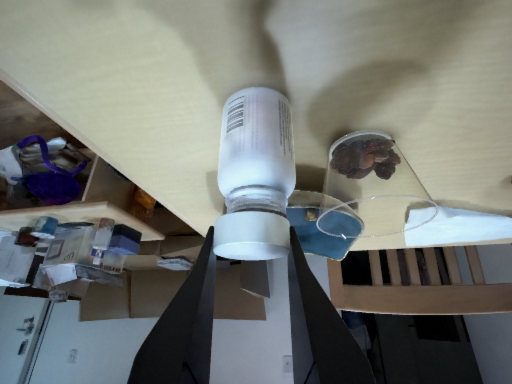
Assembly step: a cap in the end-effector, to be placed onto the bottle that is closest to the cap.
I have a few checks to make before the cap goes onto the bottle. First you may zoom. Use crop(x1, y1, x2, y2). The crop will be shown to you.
crop(200, 160, 330, 290)
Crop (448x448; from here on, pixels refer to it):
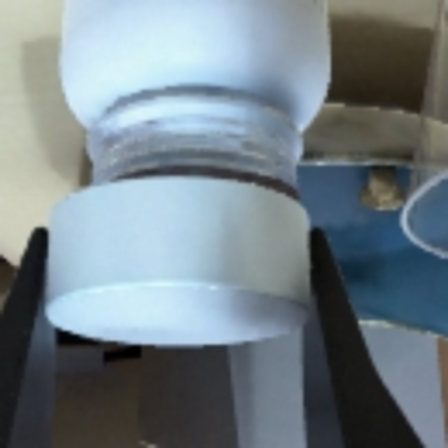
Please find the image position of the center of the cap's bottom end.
(179, 221)
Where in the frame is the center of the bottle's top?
(195, 210)
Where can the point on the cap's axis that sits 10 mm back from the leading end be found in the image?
(178, 278)
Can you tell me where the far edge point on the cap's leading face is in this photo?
(179, 258)
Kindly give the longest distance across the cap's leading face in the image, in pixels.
258 px
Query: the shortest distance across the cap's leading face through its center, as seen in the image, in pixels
83 px
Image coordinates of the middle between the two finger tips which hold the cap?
(183, 249)
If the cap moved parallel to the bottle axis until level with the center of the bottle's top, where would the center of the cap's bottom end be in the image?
(179, 206)
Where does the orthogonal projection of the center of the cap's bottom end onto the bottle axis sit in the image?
(195, 225)
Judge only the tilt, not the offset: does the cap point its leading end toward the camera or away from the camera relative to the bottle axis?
toward
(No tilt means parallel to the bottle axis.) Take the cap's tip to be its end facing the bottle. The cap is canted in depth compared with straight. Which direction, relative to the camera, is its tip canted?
Toward the camera
